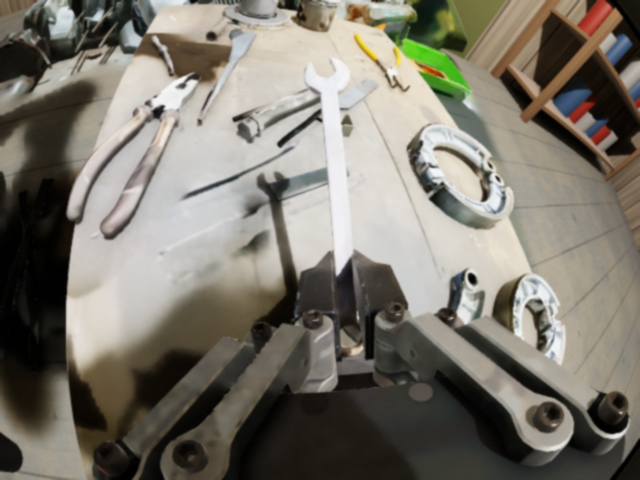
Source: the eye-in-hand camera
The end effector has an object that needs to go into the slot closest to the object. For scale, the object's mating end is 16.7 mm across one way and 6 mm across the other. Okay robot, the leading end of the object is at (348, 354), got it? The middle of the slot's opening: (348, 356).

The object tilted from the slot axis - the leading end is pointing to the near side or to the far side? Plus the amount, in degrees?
far side, 1°

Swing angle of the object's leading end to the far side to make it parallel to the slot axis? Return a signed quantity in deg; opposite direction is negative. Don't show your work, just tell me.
-1

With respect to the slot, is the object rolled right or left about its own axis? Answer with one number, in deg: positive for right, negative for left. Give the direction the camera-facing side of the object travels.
3

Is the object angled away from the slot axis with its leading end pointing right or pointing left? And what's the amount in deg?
left, 1°

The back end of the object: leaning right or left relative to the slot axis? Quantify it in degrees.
right, 1°

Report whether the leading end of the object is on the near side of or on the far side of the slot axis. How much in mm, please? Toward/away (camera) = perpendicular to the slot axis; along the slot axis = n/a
far side, 1.9 mm

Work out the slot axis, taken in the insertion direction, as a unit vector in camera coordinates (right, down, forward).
[0.08, 0.99, -0.08]

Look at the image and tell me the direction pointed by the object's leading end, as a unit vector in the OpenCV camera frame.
[0.06, 1.00, -0.07]

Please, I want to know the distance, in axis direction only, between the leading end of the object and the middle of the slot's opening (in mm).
0.3 mm

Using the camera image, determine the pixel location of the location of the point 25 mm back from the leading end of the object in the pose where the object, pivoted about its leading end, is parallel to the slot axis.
(344, 300)

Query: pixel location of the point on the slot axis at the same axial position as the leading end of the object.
(348, 356)

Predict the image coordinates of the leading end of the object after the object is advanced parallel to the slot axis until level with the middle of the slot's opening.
(348, 355)

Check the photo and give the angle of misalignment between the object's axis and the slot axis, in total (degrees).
1°
